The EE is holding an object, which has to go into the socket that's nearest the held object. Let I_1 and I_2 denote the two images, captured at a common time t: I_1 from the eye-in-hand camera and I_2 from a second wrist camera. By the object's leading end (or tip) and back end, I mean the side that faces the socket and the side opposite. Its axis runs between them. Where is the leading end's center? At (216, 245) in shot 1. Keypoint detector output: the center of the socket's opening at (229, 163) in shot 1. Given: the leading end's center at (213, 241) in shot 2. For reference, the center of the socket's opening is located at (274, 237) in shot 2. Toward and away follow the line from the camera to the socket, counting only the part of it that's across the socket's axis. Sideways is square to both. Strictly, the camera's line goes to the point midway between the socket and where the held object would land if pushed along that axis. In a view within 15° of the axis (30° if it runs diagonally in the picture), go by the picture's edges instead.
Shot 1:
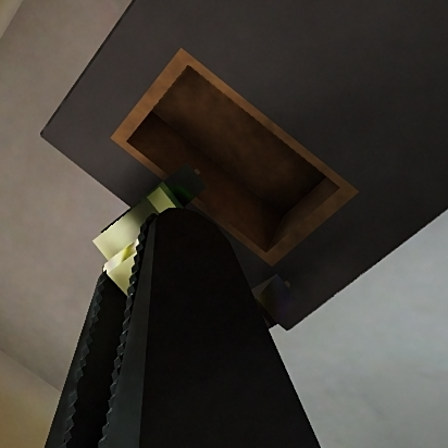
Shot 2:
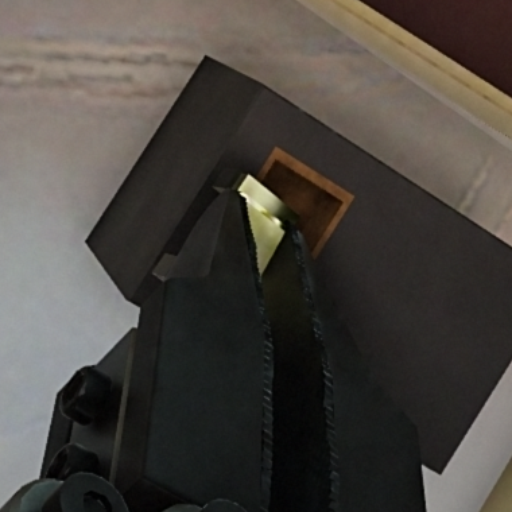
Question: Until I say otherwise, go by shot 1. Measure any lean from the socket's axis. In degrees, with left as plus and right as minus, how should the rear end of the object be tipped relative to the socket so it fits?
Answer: -11°
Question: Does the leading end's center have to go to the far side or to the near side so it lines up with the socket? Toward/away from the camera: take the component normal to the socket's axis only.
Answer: near side
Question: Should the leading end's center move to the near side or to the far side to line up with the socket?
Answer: near side
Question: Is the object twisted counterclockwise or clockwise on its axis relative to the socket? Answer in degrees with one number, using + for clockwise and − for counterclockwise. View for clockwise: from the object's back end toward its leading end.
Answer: 7
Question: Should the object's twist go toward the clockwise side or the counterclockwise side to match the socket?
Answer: counterclockwise
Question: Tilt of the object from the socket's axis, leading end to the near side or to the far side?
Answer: far side
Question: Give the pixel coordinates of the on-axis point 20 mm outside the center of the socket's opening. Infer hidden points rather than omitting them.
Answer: (146, 302)
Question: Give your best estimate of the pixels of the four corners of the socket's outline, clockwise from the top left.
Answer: (188, 64), (340, 187), (266, 253), (126, 141)
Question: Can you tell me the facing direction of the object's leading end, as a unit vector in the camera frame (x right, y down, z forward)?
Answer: [0.51, -0.39, 0.77]
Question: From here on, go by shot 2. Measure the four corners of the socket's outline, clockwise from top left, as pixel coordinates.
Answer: (275, 159), (343, 202), (273, 313), (203, 273)
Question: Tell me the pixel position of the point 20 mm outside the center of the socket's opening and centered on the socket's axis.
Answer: (327, 280)
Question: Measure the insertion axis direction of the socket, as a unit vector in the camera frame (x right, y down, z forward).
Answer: [-0.31, -0.16, 0.94]
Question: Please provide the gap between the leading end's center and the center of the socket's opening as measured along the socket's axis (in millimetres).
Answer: 2
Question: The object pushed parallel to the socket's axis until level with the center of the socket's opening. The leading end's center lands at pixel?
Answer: (209, 238)
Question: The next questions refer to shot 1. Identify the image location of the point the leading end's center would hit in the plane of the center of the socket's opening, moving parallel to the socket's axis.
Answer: (221, 235)
